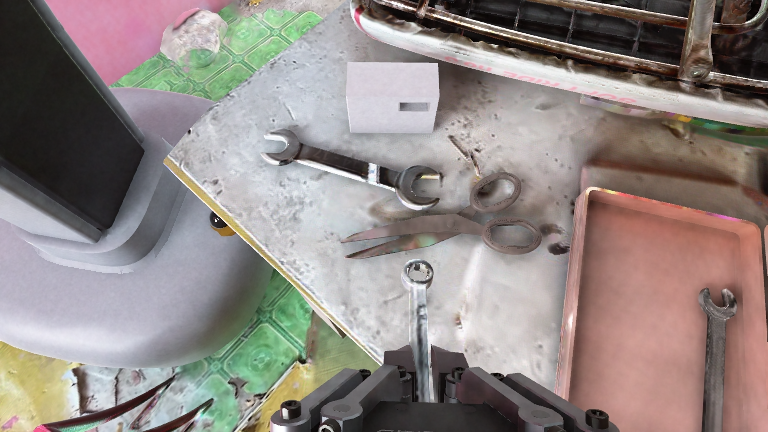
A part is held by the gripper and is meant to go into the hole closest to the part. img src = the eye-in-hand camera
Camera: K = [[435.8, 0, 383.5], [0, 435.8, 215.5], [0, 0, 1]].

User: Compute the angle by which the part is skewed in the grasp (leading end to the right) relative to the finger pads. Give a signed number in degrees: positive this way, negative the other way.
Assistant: -1
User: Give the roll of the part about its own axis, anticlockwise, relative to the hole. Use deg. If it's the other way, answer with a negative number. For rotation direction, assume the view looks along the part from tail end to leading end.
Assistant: 1
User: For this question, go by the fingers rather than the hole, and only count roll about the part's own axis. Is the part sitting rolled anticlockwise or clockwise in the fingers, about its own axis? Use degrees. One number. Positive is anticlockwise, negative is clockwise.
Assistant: -1
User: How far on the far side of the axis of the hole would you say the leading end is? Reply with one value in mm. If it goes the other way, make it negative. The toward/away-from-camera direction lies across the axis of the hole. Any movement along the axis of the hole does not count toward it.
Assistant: -13.4
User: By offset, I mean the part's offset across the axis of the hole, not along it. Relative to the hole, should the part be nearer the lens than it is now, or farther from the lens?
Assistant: Farther
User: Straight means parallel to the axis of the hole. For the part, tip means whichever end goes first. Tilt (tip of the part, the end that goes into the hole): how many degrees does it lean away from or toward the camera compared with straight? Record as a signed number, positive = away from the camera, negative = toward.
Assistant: 18°
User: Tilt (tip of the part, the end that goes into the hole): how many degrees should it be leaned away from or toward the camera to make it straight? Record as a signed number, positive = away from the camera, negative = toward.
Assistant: -18°
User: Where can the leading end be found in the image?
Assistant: (417, 262)
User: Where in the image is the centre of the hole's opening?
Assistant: (414, 107)
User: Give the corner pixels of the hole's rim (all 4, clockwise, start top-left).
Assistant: (399, 102), (429, 102), (427, 111), (399, 111)
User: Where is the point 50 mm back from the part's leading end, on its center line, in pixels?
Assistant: (420, 344)
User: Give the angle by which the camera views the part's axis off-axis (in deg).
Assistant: 56°
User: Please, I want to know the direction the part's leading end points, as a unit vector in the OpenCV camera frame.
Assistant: [0.01, -0.76, 0.65]
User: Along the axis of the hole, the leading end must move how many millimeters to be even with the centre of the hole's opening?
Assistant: 118.1 mm
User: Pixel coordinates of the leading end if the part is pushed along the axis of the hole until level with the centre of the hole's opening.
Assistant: (413, 95)
